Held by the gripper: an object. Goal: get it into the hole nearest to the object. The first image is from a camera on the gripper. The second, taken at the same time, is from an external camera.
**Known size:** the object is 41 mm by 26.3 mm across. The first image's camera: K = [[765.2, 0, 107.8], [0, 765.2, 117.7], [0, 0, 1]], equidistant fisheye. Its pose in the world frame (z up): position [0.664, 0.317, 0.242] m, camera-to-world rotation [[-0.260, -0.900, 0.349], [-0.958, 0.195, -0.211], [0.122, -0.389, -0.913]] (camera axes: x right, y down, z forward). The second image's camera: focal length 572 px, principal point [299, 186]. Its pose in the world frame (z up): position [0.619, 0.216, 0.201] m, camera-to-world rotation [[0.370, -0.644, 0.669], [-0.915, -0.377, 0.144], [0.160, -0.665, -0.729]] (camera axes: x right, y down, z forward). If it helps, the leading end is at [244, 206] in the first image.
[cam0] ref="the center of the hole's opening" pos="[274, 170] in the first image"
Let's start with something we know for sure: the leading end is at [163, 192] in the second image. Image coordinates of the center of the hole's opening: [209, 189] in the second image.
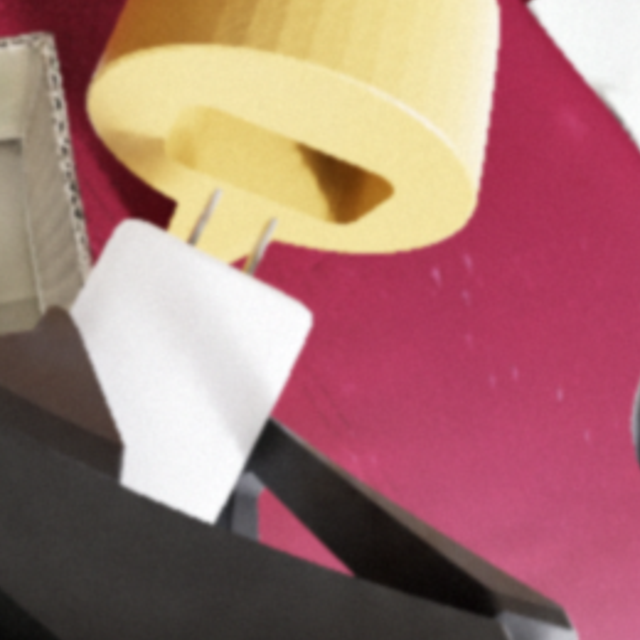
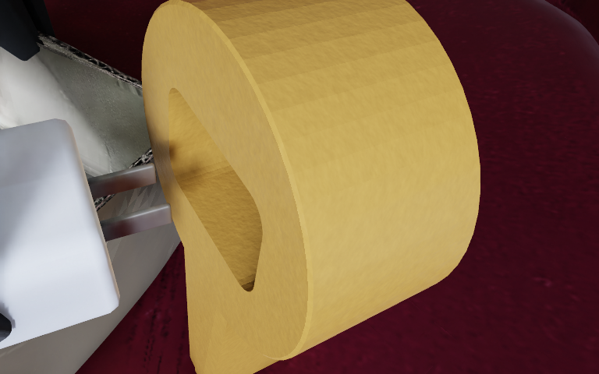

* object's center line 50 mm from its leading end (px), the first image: [128, 432]
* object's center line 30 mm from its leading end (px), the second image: [21, 229]
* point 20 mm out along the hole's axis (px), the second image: [124, 216]
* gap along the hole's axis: 9.6 mm
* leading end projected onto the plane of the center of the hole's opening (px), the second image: [202, 179]
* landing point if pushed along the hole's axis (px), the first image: [258, 164]

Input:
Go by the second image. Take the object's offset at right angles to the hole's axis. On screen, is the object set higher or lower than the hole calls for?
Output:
higher

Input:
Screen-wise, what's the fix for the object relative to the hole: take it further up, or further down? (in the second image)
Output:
Take it further down on the screen.

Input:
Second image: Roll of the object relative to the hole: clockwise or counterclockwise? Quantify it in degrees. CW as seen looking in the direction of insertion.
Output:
0 degrees

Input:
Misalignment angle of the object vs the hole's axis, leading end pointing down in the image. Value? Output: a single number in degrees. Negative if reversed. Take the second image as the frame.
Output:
3

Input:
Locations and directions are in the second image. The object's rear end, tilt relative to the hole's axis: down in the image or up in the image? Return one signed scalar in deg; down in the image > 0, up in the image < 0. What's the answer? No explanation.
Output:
-3

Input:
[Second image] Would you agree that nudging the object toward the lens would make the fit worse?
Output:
No

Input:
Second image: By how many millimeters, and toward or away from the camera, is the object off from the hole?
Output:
2.6 mm away from the camera.

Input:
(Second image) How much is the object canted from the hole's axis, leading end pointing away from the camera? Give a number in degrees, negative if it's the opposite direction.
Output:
-7

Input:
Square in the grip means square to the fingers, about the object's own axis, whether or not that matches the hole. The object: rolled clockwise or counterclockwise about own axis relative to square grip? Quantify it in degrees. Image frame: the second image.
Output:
counterclockwise, 12 degrees

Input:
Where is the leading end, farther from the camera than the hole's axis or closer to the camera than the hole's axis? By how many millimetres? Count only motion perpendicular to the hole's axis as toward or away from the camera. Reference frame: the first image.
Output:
closer, 0.3 mm
